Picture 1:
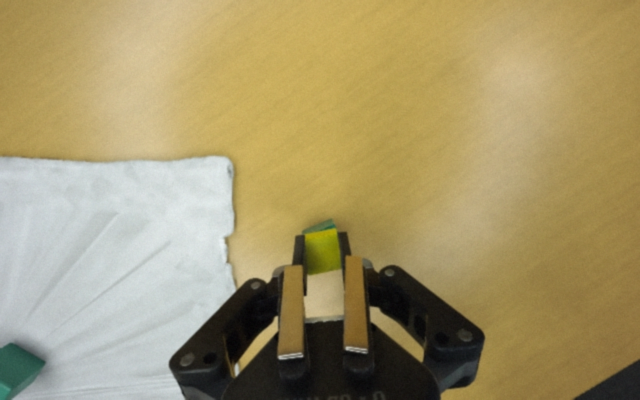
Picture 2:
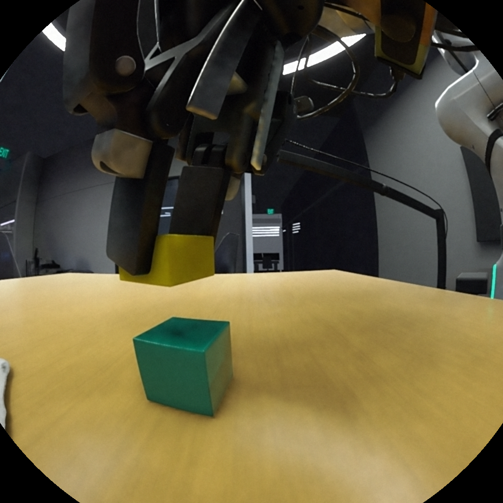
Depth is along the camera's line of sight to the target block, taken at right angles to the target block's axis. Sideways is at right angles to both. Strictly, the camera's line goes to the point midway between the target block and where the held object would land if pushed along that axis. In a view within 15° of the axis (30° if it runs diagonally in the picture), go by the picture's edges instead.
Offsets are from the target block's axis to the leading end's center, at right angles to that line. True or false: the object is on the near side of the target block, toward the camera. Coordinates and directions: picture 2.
False
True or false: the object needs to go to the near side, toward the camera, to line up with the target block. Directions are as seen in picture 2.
True
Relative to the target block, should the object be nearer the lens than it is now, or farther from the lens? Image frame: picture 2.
Nearer
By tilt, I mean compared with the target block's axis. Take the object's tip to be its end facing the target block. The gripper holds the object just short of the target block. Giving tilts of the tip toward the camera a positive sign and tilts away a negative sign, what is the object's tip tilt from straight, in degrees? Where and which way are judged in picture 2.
-2°
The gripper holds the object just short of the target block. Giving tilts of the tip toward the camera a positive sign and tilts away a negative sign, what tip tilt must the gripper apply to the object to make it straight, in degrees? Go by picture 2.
+2°
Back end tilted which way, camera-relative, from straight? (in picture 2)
Toward the camera.
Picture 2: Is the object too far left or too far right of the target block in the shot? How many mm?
Left, 5 mm
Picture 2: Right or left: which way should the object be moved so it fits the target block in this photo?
right
